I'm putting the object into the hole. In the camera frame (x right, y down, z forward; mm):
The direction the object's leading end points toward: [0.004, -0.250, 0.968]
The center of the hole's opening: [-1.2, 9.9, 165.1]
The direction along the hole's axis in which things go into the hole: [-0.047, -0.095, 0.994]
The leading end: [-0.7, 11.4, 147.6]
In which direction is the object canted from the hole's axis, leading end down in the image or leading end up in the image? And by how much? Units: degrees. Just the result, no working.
up, 9°

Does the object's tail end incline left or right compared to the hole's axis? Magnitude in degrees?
left, 3°

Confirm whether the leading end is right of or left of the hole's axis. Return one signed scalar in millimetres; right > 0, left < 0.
0
